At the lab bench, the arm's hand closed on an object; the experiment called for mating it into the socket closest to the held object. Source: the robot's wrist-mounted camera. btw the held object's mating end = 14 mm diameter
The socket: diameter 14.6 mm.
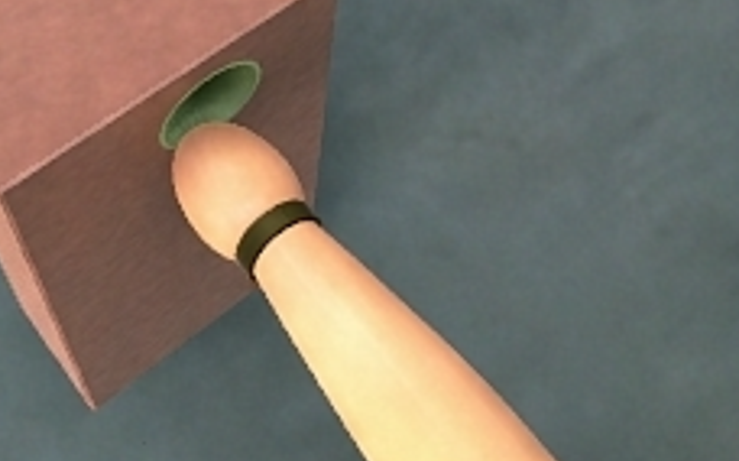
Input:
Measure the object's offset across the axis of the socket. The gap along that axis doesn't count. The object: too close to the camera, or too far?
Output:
Too far
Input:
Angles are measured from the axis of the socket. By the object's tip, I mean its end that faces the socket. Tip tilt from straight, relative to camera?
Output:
10° away from the camera.
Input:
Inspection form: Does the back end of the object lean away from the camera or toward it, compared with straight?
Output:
The back end leans 10° toward the camera.
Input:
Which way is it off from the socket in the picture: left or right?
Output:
Left
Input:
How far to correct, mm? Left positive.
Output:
-4 mm
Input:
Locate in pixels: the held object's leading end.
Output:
(192, 136)
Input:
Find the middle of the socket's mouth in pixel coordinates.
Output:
(211, 105)
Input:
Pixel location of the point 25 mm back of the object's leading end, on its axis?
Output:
(306, 275)
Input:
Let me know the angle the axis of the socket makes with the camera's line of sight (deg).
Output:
67
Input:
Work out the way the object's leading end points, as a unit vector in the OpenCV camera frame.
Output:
[-0.60, -0.59, 0.54]
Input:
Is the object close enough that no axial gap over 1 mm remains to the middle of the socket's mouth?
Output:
yes
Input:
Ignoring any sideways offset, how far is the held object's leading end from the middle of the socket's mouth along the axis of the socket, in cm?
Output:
0.1 cm
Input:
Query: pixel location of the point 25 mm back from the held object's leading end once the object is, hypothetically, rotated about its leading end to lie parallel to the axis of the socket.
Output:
(314, 284)
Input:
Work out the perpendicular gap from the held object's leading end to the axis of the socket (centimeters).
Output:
0.5
